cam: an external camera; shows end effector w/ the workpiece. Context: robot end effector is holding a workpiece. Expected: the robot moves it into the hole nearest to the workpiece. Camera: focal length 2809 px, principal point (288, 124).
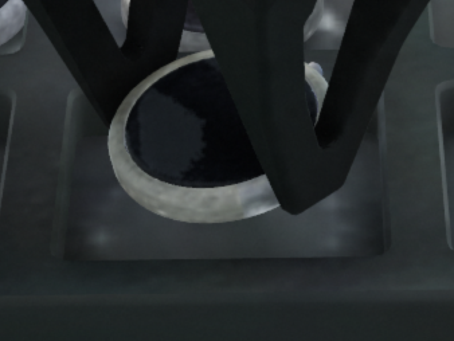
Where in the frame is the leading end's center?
(227, 148)

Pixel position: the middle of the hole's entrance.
(223, 166)

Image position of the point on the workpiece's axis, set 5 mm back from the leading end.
(222, 129)

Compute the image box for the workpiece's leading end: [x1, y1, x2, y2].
[117, 72, 338, 228]

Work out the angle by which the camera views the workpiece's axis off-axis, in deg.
48

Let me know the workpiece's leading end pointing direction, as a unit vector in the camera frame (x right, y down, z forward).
[0.16, 0.73, 0.67]

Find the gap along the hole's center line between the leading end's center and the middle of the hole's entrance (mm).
8.6

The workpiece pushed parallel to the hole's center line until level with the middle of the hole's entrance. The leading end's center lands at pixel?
(228, 184)

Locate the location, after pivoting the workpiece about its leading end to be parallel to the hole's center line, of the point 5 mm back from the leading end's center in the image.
(226, 127)

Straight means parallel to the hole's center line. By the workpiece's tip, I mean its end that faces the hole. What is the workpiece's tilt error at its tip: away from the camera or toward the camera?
The tip is off by 9° away from the camera.

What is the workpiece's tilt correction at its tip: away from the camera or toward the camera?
The tip needs 9° toward the camera.

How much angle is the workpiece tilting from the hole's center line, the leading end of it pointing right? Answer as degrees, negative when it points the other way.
9

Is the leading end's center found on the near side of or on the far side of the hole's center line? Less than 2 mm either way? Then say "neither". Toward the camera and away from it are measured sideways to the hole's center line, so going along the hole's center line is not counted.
near side
